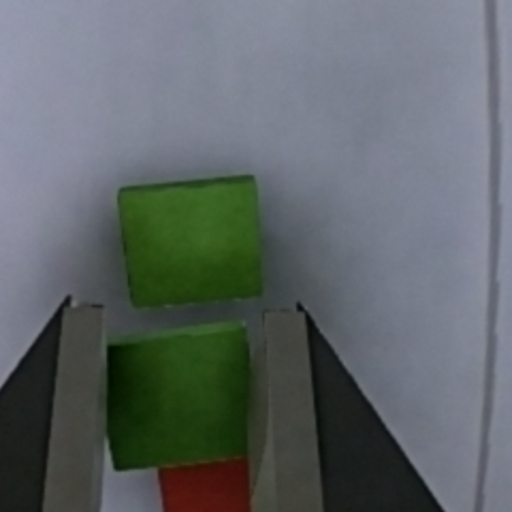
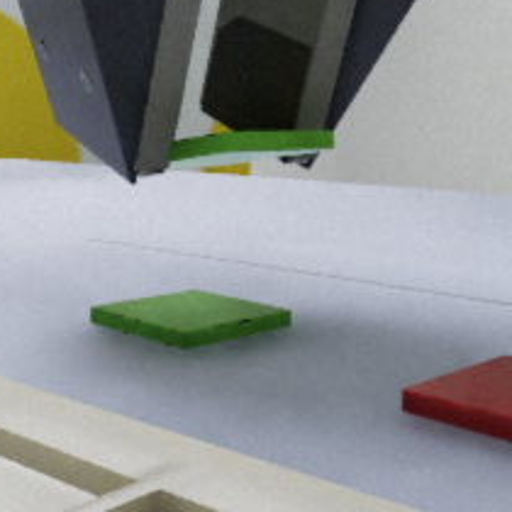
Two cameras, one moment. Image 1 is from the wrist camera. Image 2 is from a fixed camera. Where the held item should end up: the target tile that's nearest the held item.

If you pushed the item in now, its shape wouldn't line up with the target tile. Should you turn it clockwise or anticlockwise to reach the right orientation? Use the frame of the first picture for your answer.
Turn it clockwise.

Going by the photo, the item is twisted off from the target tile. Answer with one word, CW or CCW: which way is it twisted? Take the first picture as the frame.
CCW

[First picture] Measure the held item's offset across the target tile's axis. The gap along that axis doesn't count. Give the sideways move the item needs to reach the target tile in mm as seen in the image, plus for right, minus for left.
+4.1 mm

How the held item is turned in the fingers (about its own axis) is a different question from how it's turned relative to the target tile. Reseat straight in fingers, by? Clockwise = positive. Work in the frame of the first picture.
+10°

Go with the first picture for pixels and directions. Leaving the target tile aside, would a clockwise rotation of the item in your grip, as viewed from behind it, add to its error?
No

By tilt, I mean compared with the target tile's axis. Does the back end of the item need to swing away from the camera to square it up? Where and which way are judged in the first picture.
Yes

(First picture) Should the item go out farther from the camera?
No

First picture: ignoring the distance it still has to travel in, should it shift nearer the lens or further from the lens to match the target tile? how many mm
nearer the lens, 13.3 mm
